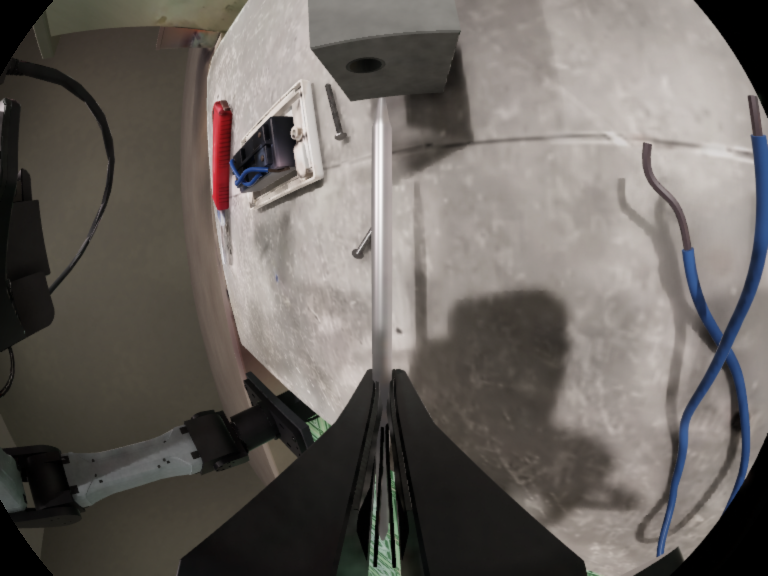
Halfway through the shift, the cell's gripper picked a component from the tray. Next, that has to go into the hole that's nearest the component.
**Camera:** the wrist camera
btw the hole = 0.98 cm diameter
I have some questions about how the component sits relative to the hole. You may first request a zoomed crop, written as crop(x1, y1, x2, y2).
crop(280, 30, 450, 200)
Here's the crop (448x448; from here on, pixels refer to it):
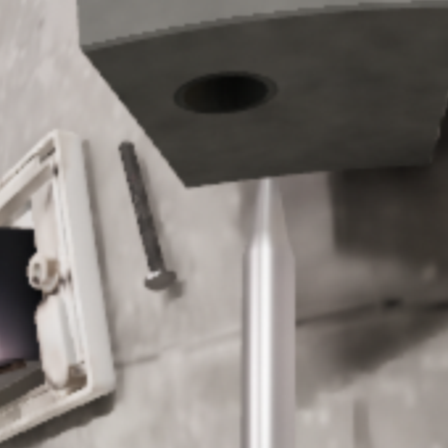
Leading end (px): (268, 183)
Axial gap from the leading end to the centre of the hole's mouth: 12.2 mm
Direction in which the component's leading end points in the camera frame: [0.00, -0.99, -0.13]
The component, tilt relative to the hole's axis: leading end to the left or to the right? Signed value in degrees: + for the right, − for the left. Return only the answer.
5
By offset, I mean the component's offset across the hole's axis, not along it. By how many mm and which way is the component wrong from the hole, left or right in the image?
3.7 mm right
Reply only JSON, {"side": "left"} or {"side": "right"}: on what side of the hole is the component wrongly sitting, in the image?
{"side": "right"}
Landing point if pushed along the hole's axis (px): (258, 91)
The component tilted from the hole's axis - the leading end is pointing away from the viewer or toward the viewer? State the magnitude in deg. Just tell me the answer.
10° away
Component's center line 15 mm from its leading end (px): (268, 301)
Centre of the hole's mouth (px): (225, 93)
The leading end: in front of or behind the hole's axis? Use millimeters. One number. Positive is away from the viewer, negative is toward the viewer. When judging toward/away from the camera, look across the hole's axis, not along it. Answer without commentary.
0.2
